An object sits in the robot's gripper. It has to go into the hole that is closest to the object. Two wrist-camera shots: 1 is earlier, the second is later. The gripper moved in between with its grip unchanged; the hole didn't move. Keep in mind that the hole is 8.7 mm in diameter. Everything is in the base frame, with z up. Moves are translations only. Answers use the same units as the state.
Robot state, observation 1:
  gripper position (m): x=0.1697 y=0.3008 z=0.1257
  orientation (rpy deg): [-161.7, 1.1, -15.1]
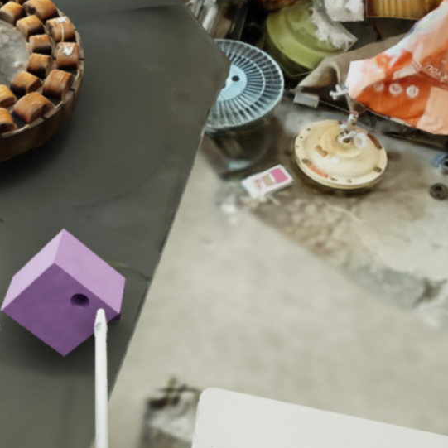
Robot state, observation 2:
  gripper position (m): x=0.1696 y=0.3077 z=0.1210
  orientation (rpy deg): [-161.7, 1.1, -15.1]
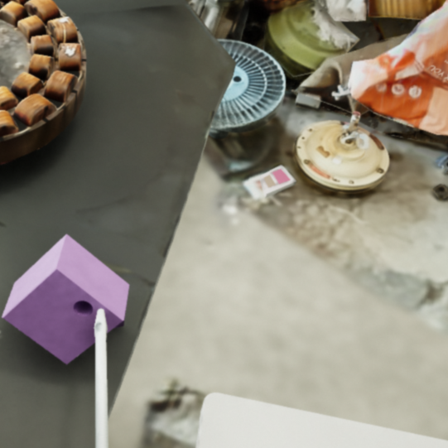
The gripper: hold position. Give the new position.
x=0.1696 y=0.3077 z=0.1210
